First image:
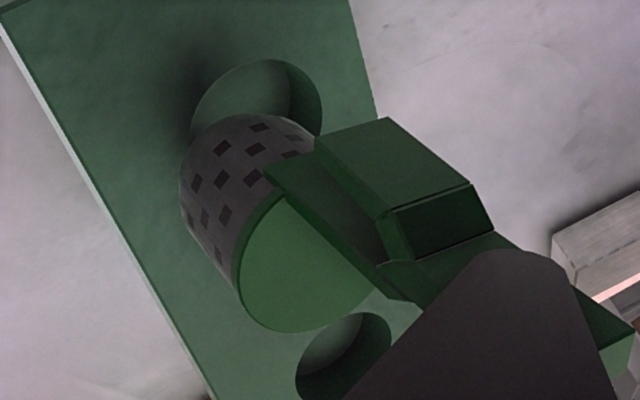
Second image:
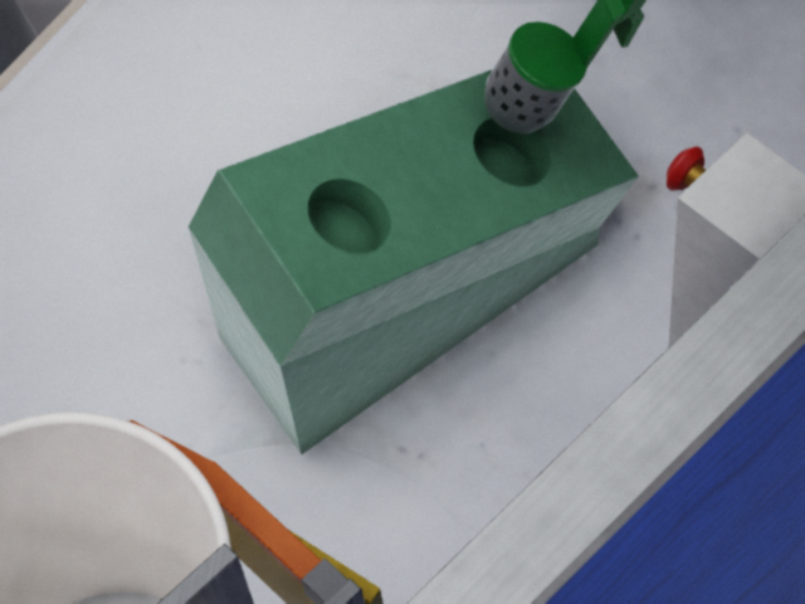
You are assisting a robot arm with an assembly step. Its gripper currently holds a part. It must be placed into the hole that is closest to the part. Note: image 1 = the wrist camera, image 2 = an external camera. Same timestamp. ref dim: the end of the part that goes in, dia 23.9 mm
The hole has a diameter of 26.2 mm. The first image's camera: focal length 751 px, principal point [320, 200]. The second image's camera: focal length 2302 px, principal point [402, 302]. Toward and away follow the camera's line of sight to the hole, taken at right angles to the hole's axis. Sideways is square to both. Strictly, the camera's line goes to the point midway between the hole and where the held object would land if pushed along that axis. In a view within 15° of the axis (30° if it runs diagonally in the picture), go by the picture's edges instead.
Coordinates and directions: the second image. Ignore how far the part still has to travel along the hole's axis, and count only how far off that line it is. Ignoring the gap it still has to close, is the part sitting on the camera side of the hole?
No

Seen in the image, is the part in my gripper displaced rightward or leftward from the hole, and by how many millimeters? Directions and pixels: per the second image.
Leftward, 7.1 mm

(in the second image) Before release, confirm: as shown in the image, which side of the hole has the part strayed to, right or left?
Left

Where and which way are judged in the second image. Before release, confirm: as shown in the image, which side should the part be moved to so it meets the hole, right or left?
Right
